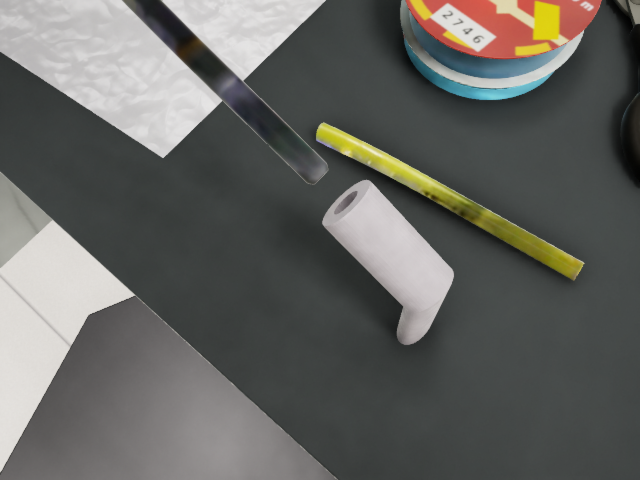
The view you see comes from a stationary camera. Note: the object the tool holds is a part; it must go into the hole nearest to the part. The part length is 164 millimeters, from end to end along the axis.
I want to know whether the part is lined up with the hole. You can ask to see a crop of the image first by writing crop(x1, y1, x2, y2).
crop(240, 90, 410, 260)
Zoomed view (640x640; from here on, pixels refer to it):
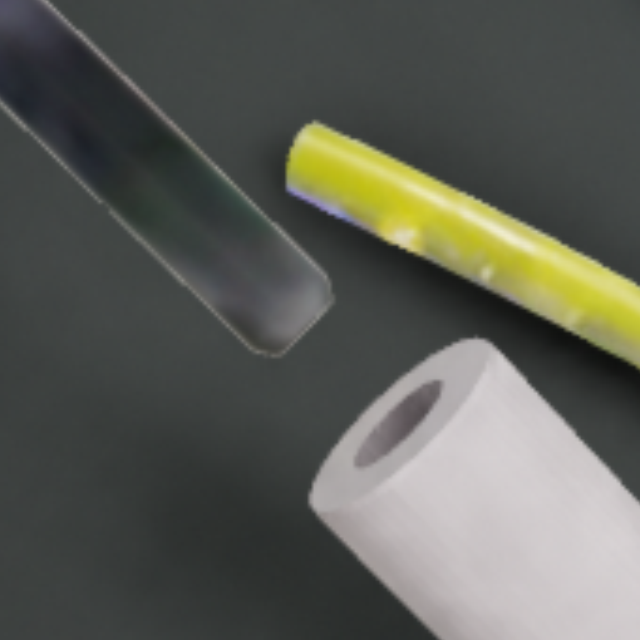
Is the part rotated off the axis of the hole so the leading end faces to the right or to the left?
right
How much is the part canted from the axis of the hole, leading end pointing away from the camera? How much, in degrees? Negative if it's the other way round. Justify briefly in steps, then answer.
If it were straight, the part would be seen about 77° from end-on
It's seen about 93° from end-on
Its rear end leans 93 - 77 = 16° further from the camera, so its leading end points nearer to the camera
=> -16
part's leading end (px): (306, 328)
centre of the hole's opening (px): (398, 423)
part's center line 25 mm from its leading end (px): (60, 89)
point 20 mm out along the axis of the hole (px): (214, 232)
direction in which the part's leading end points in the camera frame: [0.72, 0.70, 0.03]
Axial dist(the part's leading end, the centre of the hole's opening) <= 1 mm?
no
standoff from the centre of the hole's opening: 10.3 mm
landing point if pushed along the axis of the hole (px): (399, 426)
